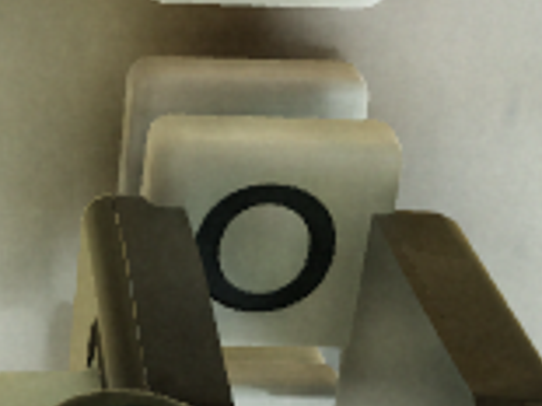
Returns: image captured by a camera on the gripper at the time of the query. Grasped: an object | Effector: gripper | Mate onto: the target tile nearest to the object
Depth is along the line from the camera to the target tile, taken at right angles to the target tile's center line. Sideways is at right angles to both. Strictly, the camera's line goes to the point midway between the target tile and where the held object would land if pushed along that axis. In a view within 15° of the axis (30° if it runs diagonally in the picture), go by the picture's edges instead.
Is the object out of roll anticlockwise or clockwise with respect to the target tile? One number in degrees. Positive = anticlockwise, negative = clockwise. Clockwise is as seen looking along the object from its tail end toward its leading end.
-0.4
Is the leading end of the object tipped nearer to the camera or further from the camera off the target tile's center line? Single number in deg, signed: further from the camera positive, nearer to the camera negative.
-5.2
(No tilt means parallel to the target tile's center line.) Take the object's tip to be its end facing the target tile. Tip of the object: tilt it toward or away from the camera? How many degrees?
Away, 5.2°
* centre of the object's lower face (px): [257, 220]
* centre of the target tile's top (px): [242, 185]
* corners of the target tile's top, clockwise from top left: [134, 74], [374, 80], [346, 292], [116, 286]
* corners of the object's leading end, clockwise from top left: [149, 112], [396, 118], [360, 322], [125, 317]
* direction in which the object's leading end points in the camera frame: [0.00, -0.47, 0.88]
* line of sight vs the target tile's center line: 27.9 deg
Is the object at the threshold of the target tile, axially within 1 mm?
no
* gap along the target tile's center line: 6 mm
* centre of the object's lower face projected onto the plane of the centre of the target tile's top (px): [244, 185]
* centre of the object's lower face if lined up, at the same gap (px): [256, 220]
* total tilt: 5.5 deg
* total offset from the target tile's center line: 0 mm
